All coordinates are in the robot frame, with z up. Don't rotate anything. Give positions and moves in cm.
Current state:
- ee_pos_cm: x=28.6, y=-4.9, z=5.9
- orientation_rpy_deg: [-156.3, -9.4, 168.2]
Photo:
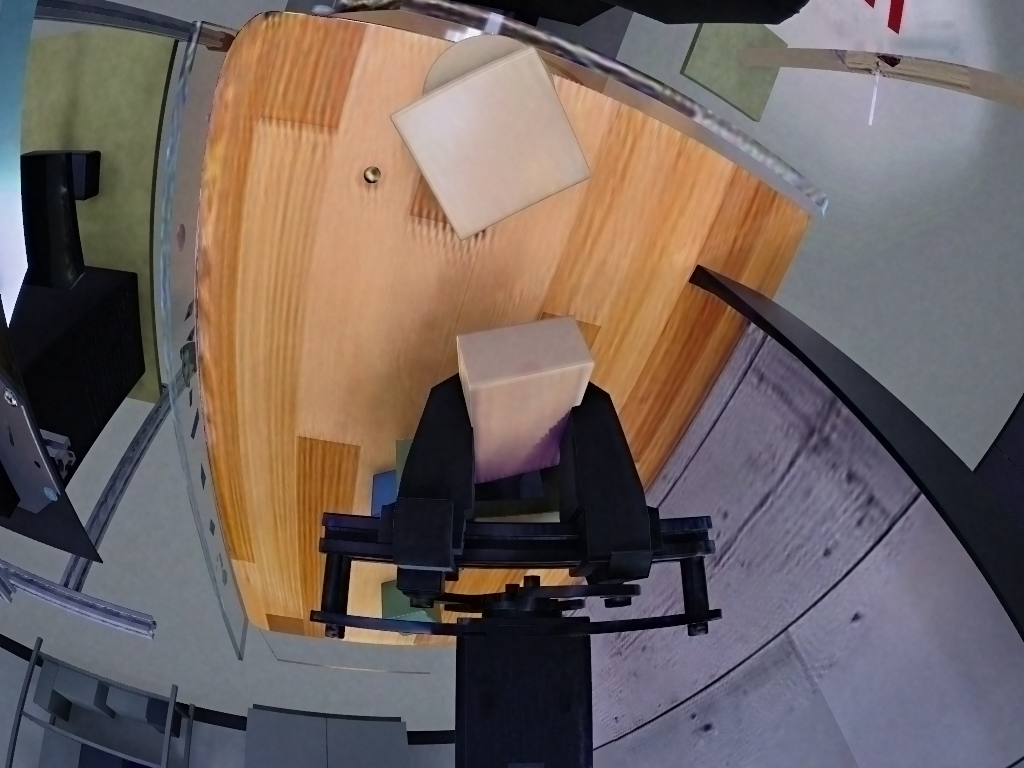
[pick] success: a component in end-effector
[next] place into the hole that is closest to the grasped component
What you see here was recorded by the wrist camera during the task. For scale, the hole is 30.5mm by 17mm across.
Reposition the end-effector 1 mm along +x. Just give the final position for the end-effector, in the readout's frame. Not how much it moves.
x=28.7, y=-4.9, z=5.9
